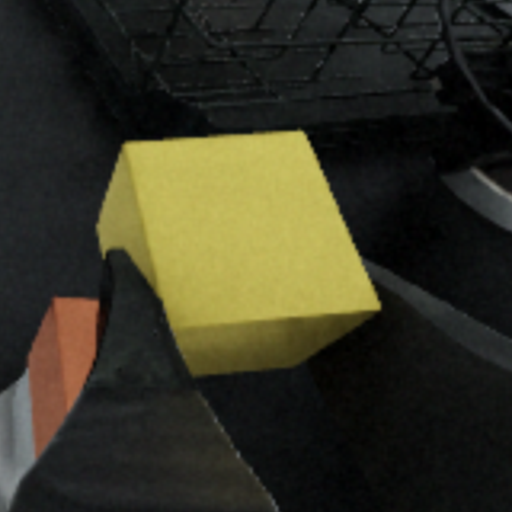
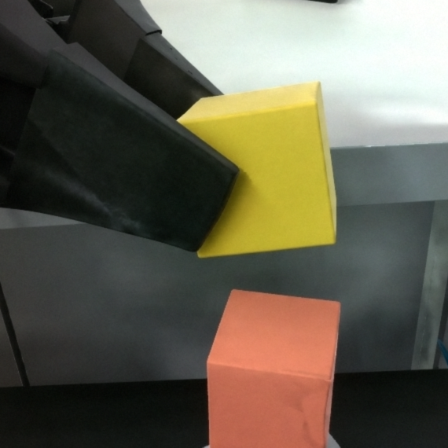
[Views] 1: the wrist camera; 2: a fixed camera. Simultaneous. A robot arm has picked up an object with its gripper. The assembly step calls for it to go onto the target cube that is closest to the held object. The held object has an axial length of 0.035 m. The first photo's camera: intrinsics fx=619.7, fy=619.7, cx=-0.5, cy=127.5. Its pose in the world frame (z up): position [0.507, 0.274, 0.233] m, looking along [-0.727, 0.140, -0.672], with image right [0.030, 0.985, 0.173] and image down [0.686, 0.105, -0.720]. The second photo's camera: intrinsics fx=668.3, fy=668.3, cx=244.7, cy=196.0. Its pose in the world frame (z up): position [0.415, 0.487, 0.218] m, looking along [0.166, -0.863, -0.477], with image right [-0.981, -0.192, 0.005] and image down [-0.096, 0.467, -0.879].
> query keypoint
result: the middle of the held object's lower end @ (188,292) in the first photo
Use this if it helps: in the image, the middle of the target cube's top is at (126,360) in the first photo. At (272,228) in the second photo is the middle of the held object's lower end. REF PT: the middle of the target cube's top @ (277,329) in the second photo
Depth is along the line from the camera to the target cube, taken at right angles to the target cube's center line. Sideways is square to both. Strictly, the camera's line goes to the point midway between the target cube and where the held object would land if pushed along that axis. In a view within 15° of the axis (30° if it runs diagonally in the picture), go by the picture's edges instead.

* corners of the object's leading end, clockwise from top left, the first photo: (95,226), (241,214), (295,367), (126,383)
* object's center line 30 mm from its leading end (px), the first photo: (232,230)
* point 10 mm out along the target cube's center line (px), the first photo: (138,341)
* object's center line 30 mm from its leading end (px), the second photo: (254,118)
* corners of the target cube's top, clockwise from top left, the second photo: (230,287), (341,300), (333,379), (205,361)
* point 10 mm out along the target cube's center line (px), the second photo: (278,301)
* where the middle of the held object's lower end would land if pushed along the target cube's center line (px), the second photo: (269,332)
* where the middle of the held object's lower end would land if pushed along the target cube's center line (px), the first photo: (135,368)
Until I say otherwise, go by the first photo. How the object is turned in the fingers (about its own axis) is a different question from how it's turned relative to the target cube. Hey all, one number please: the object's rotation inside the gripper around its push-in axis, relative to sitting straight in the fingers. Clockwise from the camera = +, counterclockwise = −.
-7.1°
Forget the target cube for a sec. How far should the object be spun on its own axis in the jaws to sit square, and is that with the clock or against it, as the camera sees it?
7.1 degrees with the clock
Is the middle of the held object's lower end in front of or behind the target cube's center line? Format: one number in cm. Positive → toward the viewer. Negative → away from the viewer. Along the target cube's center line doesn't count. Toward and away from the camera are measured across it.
0.0
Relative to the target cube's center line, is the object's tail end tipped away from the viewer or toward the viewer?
toward
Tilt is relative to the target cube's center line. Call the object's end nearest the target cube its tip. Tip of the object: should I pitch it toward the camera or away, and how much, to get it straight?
Toward, 15.3°
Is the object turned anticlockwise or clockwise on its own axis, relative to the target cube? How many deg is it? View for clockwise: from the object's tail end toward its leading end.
anticlockwise, 4.0°
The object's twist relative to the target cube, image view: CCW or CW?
CCW
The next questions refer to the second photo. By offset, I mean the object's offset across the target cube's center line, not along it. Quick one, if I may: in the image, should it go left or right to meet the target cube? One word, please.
right
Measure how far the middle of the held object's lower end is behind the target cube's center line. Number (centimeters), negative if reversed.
-0.2
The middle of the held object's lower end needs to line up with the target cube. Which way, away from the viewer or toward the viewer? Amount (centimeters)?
away, 0.2 cm
